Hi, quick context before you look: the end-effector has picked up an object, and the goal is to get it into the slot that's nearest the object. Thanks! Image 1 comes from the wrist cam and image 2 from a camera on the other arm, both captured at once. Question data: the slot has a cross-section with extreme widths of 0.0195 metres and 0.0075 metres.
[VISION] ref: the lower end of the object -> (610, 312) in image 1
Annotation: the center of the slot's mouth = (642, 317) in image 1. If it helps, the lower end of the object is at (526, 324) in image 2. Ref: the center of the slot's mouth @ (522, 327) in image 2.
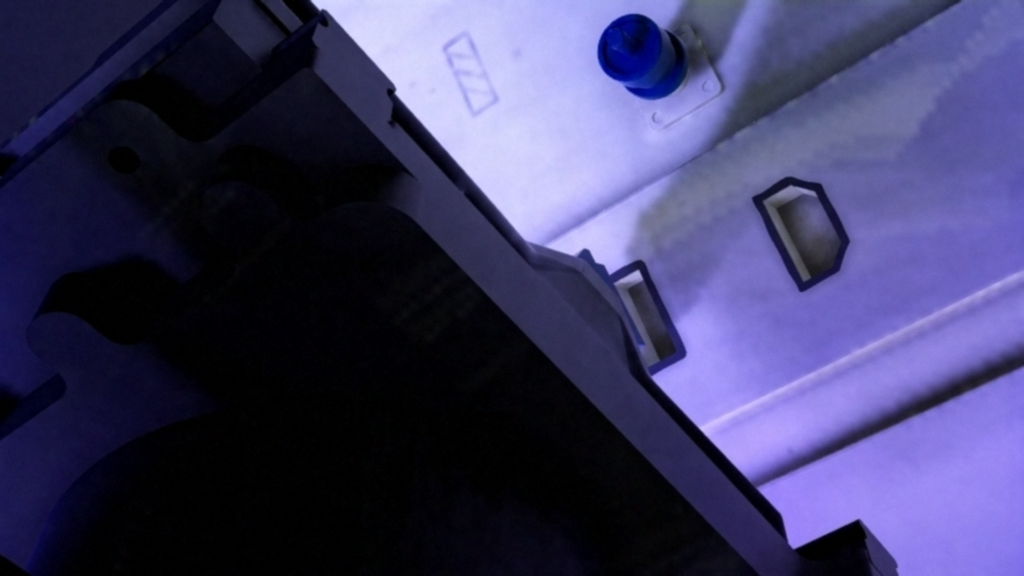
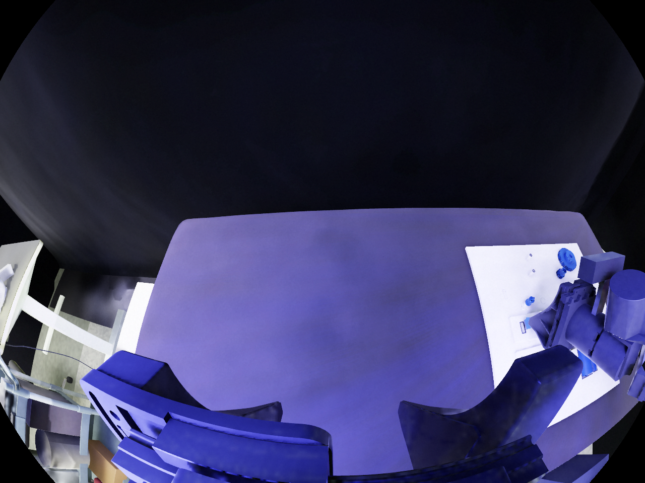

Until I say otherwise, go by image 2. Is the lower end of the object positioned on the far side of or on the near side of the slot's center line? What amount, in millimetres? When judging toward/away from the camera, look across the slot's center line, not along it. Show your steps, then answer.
Image 2: leading end at (526, 324), slot at (522, 327)
Image 1: leading end at (610, 312), slot at (642, 317)
Let g be the gap along the axis, d the offset away from image 2's camera, and s the offset downward in image 2
s ≈ -1.2 mm
In image 2 it looks 7.7 mm out along the axis: 0.66 g + 0.75 d = 7.7
In image 1 it looks 6.3 mm out along the axis: 0.36 g - 0.59 d - 0.73 s = 6.3
Solving: g = 13.1 mm, d = -1.2 mm
Answer: 1.2 mm to the near side

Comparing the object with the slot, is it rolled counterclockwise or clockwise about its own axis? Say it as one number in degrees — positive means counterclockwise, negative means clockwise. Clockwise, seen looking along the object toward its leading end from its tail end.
3

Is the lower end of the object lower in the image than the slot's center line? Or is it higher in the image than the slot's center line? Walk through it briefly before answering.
Leading end at (526, 324), slot at (522, 327)
Gap along the axis ≈ 13.0 mm
Pushed straight in, it lands at (522, 327)
Its miss has a component of 0.7 px toward the top of the picture
Scale that way ≈ 0.52 px/mm
Offset = 0.7 / 0.52 = 1.3 mm
Answer: higher
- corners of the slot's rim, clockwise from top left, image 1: (608, 284), (638, 267), (677, 351), (646, 368)
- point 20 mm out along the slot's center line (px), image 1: (604, 311)
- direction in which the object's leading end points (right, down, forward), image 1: [0.45, 0.08, 0.89]
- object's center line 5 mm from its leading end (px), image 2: (527, 323)
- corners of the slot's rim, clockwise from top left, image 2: (520, 322), (523, 322), (525, 332), (522, 332)
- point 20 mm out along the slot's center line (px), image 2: (529, 323)
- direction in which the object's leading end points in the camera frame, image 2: [0.08, 0.59, 0.80]
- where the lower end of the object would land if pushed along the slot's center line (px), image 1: (634, 317)

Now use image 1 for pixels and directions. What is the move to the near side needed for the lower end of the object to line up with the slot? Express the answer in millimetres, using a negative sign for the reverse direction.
1.7

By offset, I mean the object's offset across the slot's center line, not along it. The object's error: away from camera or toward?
Away from the camera.
